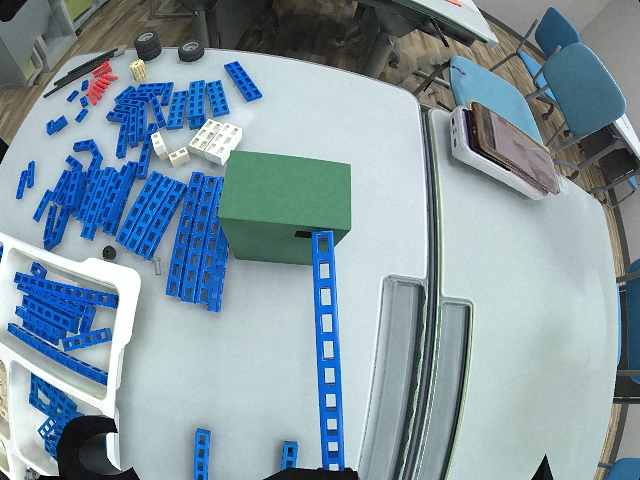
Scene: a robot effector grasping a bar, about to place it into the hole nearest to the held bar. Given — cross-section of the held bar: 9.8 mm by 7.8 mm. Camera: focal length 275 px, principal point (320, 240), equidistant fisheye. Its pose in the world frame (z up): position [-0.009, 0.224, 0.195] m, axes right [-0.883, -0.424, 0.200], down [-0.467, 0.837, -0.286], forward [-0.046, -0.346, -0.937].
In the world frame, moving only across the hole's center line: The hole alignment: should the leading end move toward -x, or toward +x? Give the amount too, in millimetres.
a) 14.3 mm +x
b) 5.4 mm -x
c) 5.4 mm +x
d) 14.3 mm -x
c
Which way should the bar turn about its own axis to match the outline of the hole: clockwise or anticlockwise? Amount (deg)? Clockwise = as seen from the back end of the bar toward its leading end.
clockwise, 15.4 deg
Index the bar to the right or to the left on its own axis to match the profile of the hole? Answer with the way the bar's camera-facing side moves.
right
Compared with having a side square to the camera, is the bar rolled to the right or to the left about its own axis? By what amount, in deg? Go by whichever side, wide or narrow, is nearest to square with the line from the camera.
left, 2.4 deg
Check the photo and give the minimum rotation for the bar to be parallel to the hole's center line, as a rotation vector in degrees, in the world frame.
[-1, 0, -4]
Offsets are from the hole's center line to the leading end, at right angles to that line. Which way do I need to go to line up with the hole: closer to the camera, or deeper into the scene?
Deeper into the scene.
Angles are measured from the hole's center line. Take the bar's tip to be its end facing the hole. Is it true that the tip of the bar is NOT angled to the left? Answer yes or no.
no
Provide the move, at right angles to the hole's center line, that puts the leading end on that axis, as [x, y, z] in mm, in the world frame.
[5.4, 2.4, -6.7]
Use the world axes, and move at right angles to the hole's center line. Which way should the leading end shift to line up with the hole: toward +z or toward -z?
-z
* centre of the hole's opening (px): (307, 235)
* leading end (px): (322, 233)
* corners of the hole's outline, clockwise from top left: (296, 230), (322, 232), (318, 239), (294, 236)
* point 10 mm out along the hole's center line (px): (306, 255)
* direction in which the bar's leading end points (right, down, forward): [-0.05, -0.95, 0.30]
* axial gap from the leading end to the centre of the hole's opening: 0.9 mm
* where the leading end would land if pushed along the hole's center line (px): (322, 231)
